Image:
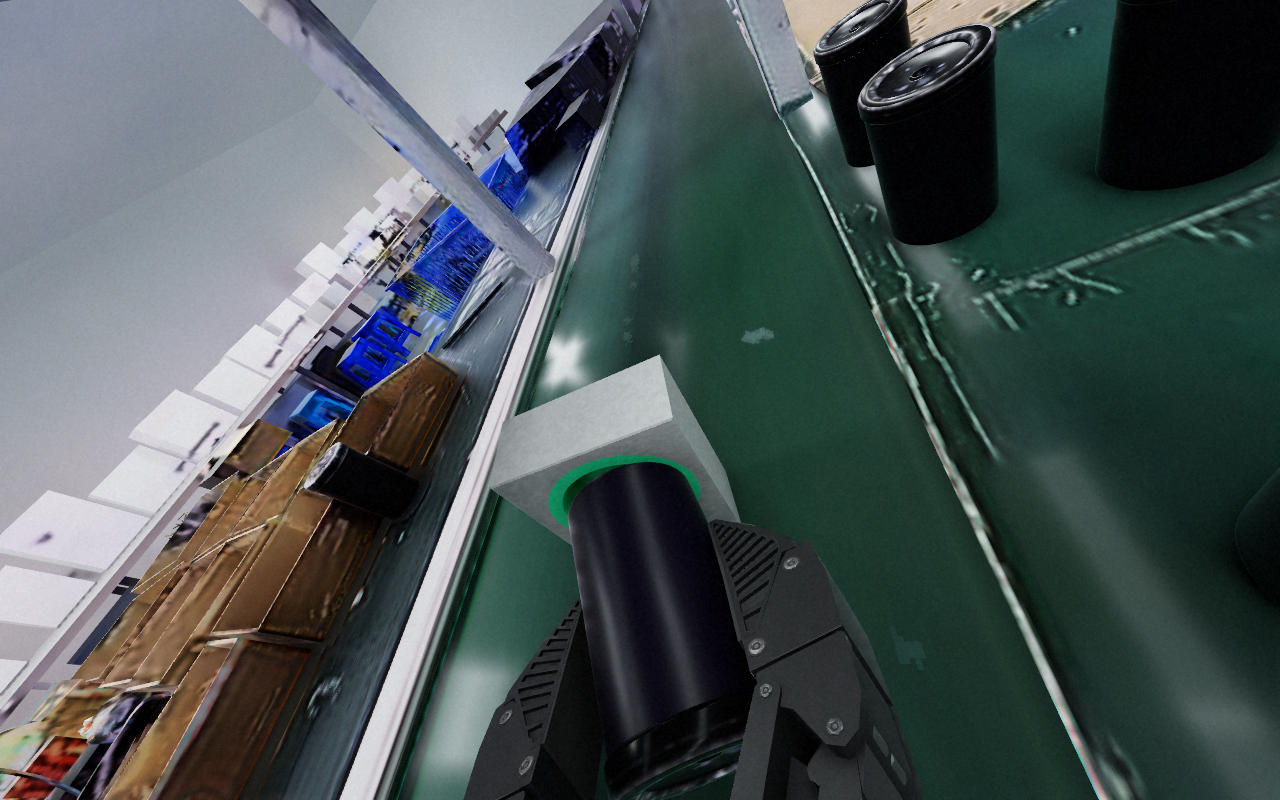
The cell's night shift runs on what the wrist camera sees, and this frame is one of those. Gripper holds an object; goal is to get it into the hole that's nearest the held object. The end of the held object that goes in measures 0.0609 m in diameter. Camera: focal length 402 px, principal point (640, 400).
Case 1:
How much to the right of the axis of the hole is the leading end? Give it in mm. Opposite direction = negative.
2
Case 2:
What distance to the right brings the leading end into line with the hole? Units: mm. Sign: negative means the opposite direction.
-2
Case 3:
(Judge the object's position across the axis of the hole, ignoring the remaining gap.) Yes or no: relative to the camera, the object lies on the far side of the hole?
No
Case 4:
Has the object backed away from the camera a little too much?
No
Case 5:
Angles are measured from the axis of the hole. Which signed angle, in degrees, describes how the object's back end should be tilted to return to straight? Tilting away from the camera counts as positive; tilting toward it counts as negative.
+5°
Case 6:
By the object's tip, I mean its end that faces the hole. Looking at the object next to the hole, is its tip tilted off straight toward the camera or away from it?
Its tip is tilted off away from the camera.
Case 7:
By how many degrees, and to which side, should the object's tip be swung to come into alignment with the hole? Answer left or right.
10 degrees, right
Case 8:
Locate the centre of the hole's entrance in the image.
(625, 501)
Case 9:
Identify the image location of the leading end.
(630, 505)
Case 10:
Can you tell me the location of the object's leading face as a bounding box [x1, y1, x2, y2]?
[567, 461, 689, 543]
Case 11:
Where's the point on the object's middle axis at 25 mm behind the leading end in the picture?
(644, 551)
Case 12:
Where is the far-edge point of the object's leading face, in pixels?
(634, 539)
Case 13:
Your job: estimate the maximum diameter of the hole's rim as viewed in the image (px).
126 px
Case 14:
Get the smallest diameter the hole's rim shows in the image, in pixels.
67 px
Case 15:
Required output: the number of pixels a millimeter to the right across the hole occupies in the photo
1.9
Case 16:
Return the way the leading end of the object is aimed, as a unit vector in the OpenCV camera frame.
[-0.27, -0.61, 0.75]
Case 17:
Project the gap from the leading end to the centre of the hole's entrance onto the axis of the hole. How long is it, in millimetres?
7 mm
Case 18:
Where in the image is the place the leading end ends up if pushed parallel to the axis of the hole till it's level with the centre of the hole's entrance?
(629, 492)
